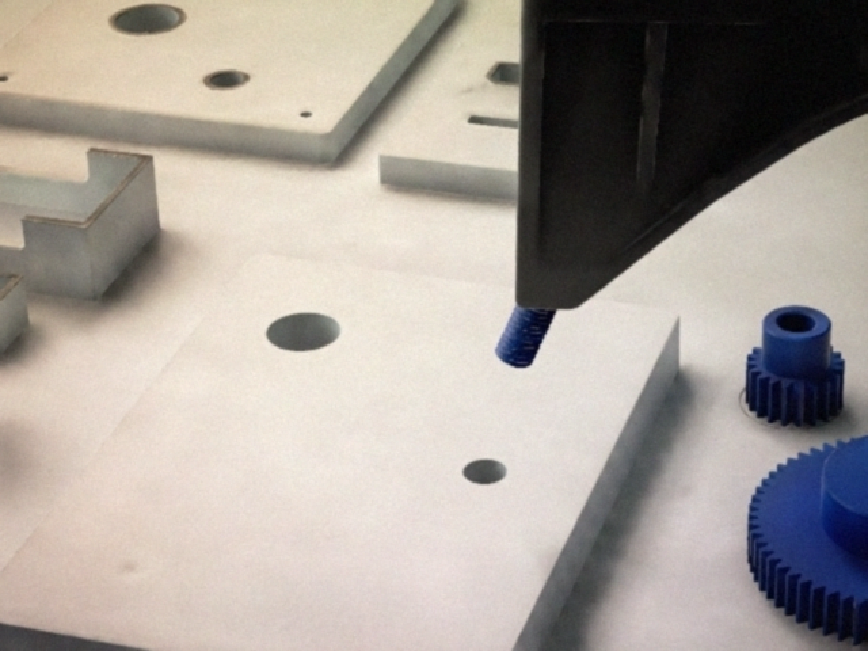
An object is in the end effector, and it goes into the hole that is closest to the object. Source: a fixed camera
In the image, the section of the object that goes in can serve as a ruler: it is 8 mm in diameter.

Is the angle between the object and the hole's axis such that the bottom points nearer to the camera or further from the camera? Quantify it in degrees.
Further, 2 degrees
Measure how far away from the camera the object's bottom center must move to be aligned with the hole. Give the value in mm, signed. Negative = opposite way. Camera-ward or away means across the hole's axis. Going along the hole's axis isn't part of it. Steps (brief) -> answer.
Bottom at (513, 356), hole at (485, 471)
Gap along the axis ≈ 28.2 mm
Pushed straight in, it lands at (516, 472)
Its miss has a component of 1.6 px nearer to the camera
Scale that way ≈ 2.71 px/mm
Offset = 1.6 / 2.71 = 0.6 mm
Final answer: +0.6
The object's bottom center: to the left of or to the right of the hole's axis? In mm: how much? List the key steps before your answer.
Bottom at (513, 356), hole at (485, 471)
Gap along the axis ≈ 28.2 mm
Pushed straight in, it lands at (516, 472)
Its miss has a component of 31.6 px to the right
Scale that way ≈ 4.81 px/mm
Offset = 31.6 / 4.81 = 6.6 mm
Final answer: Right, 6.6 mm
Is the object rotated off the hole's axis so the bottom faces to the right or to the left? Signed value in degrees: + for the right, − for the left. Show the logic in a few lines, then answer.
Bottom at (513, 356)
10 mm back along its center line: (531, 317)
If it were straight, that would be at (512, 314)
The difference has a component of 19.1 px to the right
At about 4.99 px/mm, that's 19.1 / 4.99 = 3.8 mm
Its back end leans asin(3.8 / 10) = 22° that way, so its bottom points to the left
Final answer: -22
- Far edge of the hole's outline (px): (484, 459)
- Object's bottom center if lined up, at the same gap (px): (481, 356)
